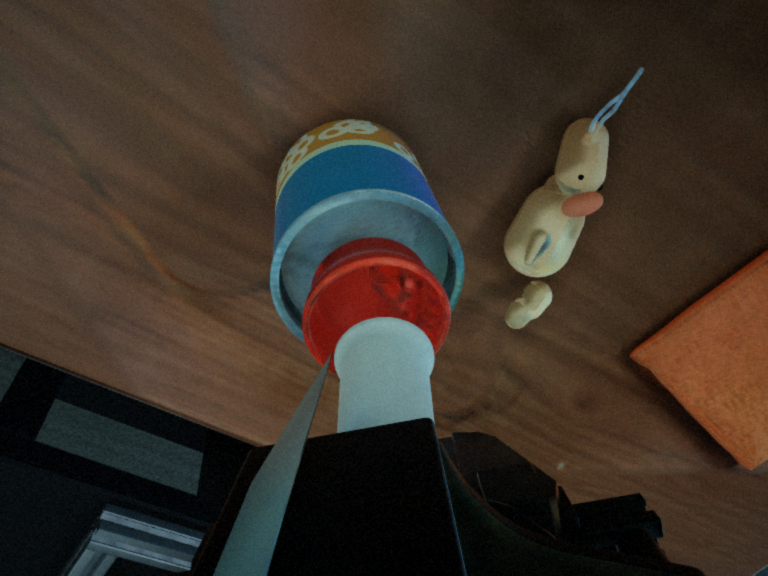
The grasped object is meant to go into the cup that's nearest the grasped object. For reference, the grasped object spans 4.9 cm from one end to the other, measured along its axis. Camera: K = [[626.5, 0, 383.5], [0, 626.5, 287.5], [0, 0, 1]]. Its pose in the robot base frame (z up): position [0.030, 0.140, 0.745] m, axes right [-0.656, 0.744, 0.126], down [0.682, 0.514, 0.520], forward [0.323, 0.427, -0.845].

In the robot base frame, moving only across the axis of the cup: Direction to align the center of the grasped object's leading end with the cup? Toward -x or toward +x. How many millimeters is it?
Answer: 0 mm

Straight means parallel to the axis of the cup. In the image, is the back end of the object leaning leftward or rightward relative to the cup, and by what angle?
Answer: Leftward, 6°

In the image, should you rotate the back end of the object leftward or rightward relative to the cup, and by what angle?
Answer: Rightward, 6°

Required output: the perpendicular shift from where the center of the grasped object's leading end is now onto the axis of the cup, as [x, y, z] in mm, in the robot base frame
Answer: [-0.1, 0.0, 0.0]

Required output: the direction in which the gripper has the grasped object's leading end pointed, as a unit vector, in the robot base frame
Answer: [-0.08, 0.08, -0.99]

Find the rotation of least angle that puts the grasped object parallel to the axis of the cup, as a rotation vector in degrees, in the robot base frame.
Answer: [-5, -4, 0]
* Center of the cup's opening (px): (377, 325)
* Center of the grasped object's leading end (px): (384, 356)
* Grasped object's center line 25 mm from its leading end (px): (385, 416)
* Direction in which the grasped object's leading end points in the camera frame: [-0.02, -0.53, 0.85]
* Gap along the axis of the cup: 16 mm
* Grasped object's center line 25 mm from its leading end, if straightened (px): (396, 415)
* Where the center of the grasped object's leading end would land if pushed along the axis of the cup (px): (377, 325)
